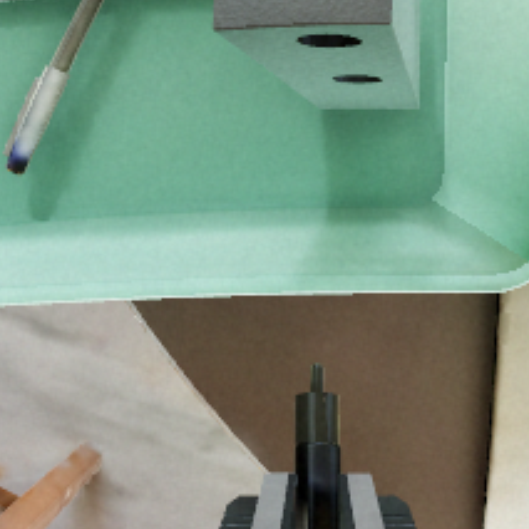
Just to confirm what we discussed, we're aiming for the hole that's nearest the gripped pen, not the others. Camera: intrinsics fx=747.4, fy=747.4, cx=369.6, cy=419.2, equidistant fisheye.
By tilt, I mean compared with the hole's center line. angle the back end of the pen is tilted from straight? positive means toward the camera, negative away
+25°

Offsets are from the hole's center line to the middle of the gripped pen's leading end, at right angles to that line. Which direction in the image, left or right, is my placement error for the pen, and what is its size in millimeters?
Left, 1.7 mm

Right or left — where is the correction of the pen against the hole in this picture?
Right

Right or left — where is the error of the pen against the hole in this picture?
Left
